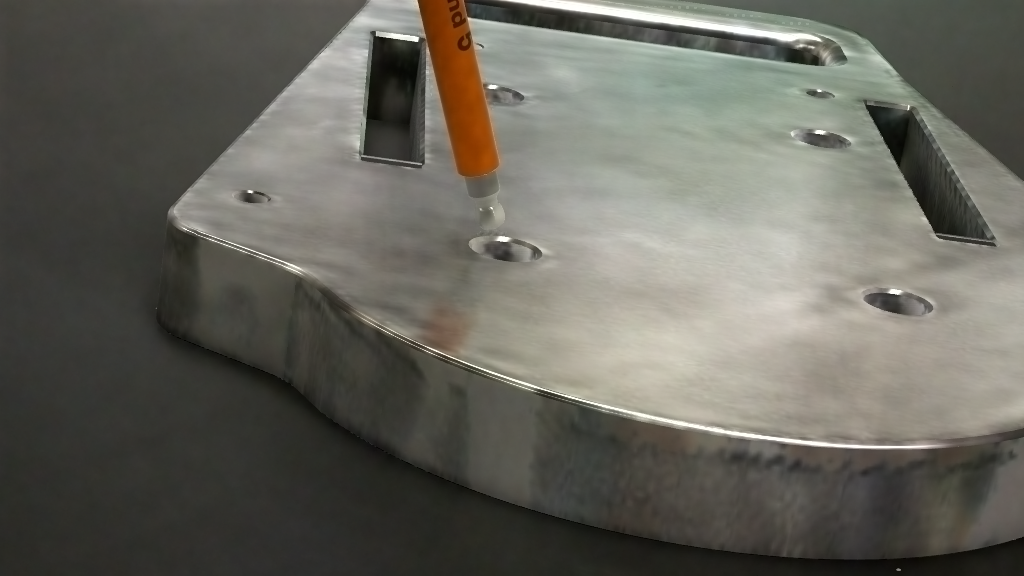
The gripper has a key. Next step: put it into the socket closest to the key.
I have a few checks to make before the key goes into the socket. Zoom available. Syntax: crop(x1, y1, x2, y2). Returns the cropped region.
crop(390, 90, 610, 310)
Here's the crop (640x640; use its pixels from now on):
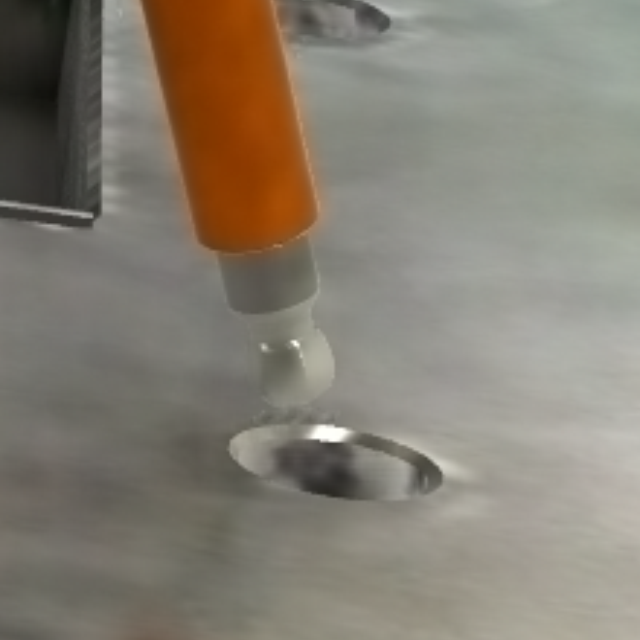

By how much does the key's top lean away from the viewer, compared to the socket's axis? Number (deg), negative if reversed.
-8

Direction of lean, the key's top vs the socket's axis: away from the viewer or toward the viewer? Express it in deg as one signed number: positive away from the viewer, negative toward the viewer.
-8

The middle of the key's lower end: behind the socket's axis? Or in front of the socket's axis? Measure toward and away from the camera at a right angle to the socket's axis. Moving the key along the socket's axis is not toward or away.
Behind

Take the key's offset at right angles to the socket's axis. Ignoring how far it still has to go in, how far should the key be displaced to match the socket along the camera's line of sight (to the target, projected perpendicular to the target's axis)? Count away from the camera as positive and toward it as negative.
-3.1 mm

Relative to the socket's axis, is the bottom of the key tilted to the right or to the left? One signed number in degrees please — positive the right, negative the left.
20
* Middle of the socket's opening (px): (335, 462)
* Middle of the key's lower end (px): (296, 393)
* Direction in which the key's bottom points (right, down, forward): [0.20, 0.88, 0.44]
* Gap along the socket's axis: 2.9 mm
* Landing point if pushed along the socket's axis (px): (289, 438)
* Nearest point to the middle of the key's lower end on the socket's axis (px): (343, 417)
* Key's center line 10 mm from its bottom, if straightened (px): (320, 238)
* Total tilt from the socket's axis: 21°
